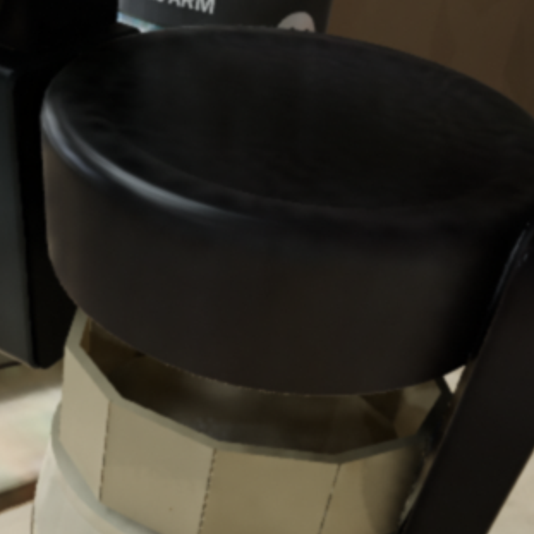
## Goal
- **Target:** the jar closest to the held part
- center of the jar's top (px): (261, 346)
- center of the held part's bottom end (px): (283, 246)
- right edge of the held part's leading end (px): (510, 288)
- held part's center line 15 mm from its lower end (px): (308, 107)
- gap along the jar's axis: 11.2 mm
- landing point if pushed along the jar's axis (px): (263, 338)

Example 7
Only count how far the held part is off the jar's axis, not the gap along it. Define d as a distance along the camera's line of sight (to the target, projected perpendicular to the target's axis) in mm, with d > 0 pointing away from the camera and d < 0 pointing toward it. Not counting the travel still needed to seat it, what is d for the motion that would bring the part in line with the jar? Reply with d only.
-2.1

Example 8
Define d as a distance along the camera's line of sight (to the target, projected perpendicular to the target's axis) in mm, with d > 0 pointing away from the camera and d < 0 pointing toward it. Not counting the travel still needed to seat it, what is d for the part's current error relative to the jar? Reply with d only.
2.1

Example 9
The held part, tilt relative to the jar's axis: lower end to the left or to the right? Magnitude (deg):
right, 1°

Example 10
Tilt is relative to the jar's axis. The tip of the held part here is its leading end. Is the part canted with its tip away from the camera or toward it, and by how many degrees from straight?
Tip away from the camera, 11°

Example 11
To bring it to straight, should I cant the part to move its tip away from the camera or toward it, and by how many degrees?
Tip toward the camera, 11°
